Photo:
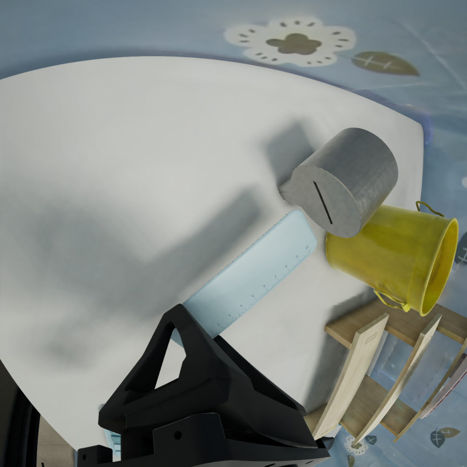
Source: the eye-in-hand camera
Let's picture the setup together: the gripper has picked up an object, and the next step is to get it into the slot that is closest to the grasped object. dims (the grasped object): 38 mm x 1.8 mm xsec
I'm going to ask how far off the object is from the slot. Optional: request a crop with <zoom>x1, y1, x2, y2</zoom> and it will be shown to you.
<zoom>150, 160, 400, 410</zoom>
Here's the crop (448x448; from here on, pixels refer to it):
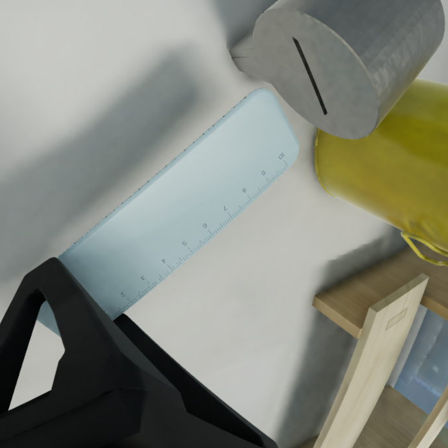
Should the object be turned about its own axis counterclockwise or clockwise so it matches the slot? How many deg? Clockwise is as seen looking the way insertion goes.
clockwise, 2 degrees
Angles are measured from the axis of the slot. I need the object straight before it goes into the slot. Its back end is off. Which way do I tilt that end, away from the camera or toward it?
Toward the camera.
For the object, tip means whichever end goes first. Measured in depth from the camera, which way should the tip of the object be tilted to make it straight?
Away from the camera
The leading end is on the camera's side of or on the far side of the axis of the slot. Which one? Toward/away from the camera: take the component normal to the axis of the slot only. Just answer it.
far side
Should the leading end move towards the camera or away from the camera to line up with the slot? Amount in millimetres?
towards, 4 mm
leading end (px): [287, 118]
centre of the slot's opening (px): [311, 78]
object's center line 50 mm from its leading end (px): [189, 206]
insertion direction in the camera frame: [0.75, -0.64, 0.18]
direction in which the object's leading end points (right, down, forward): [0.76, -0.64, 0.11]
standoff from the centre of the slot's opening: 18 mm
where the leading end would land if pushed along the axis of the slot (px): [315, 90]
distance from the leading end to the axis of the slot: 6 mm
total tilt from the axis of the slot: 4 degrees
